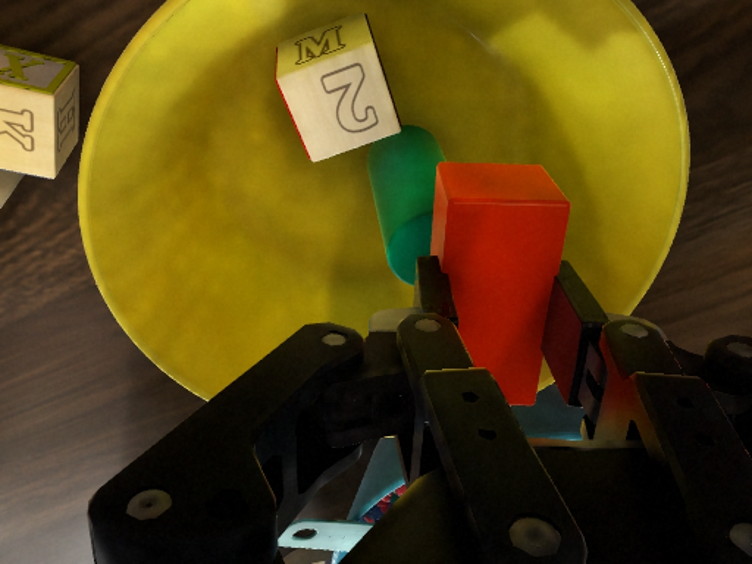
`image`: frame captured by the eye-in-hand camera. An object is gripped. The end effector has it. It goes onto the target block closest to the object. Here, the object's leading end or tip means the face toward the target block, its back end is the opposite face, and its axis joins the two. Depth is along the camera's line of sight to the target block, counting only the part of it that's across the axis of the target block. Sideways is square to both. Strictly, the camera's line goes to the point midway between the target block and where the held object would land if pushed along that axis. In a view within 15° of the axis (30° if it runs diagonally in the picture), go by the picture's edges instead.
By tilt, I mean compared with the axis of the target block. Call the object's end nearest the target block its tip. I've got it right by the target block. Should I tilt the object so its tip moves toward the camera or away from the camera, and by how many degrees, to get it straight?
Tip toward the camera, 12°
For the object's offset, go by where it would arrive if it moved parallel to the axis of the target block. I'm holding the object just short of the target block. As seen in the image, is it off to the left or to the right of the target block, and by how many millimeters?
To the right, 11.5 mm
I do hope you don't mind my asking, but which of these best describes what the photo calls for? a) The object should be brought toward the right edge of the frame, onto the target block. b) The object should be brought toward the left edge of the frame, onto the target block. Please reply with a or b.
b
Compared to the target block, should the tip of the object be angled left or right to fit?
Left.
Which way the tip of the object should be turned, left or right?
It should be turned to the left.
